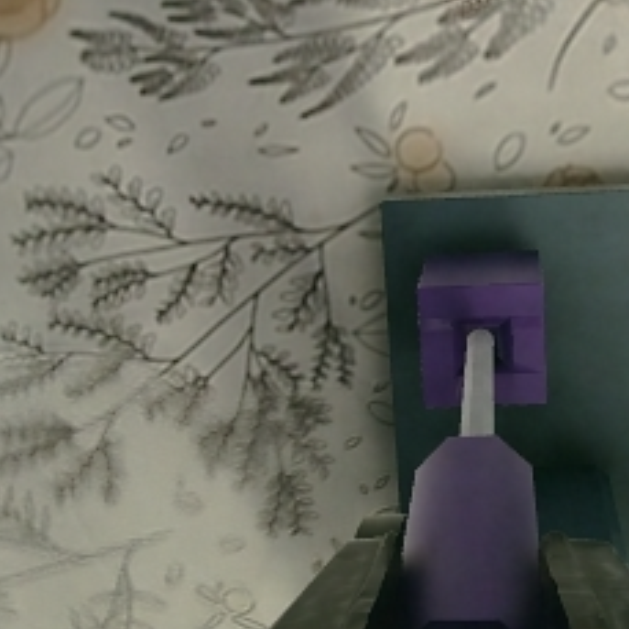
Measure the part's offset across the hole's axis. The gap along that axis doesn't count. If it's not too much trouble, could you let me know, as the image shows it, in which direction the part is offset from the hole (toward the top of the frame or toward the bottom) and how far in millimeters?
Toward the top of the frame, 2.8 mm
